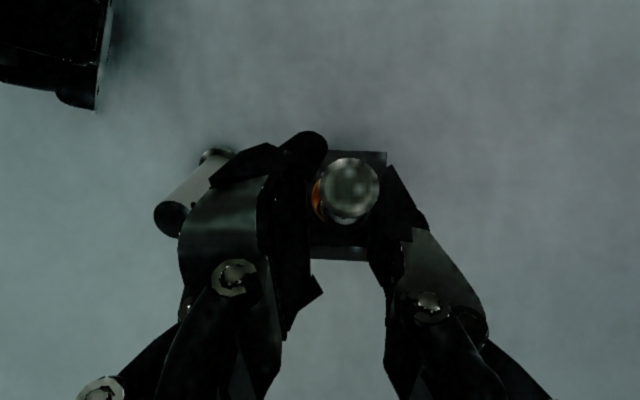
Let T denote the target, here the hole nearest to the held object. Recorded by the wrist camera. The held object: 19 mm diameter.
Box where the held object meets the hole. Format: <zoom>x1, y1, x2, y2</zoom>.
<zoom>180, 60, 430, 310</zoom>
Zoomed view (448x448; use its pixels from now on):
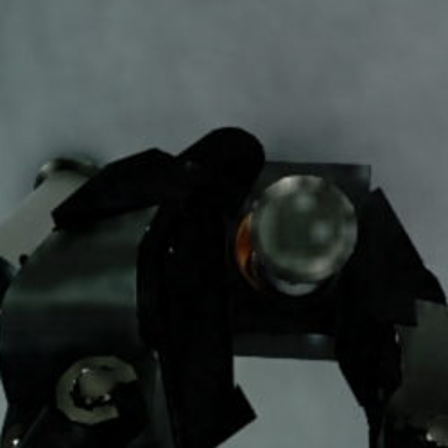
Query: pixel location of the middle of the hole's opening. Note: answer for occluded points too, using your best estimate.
[288, 246]
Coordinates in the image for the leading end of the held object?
[296, 263]
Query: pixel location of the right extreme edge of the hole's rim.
[337, 248]
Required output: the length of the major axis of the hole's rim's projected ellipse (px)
98
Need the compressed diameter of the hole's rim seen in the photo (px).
93
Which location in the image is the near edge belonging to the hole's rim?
[286, 294]
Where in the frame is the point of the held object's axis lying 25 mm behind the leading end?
[297, 253]
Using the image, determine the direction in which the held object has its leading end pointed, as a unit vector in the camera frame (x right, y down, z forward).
[0.05, 0.09, 1.00]
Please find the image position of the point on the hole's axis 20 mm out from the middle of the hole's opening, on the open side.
[288, 216]
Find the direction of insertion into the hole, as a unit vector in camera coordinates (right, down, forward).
[0.04, 0.28, 0.96]
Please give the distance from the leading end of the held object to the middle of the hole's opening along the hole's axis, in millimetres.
3.8
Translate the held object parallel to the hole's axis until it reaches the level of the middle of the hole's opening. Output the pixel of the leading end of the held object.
[295, 267]
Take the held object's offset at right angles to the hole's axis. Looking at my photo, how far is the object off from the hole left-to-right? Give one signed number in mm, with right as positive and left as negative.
+1.9 mm
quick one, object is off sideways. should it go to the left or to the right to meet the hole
to the left
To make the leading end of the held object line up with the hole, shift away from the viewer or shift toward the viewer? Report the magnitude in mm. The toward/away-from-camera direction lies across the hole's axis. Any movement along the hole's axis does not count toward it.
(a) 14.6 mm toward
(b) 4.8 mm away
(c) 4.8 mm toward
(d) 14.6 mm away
b
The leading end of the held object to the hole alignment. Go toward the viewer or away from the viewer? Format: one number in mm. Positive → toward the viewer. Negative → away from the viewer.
-4.8
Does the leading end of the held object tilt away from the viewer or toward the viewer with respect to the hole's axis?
away
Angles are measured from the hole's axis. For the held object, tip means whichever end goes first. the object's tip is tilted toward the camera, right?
no
